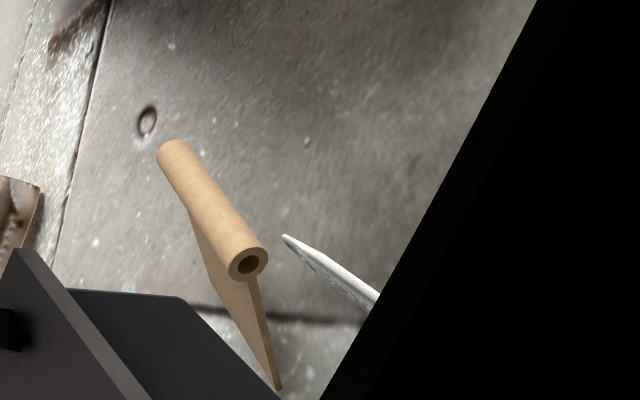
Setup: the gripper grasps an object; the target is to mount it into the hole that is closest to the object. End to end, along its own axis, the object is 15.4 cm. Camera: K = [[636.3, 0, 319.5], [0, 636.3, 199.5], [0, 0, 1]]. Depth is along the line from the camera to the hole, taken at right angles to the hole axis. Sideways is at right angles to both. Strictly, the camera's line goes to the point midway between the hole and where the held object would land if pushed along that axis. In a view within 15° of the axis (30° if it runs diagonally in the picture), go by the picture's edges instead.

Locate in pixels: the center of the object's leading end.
[283, 237]
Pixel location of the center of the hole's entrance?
[248, 264]
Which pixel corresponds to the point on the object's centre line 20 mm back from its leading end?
[336, 275]
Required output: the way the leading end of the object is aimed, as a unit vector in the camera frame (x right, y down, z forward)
[-0.69, -0.44, 0.58]
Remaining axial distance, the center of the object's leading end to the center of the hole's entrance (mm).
1 mm
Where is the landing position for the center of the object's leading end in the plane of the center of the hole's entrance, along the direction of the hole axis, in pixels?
[280, 233]
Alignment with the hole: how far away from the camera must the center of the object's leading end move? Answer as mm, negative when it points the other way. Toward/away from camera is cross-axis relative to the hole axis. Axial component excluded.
2
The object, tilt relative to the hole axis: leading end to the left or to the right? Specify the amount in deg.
13° left
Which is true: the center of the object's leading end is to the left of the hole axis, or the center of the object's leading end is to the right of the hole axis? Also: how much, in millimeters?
12 mm right
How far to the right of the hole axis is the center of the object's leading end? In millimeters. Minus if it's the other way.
12
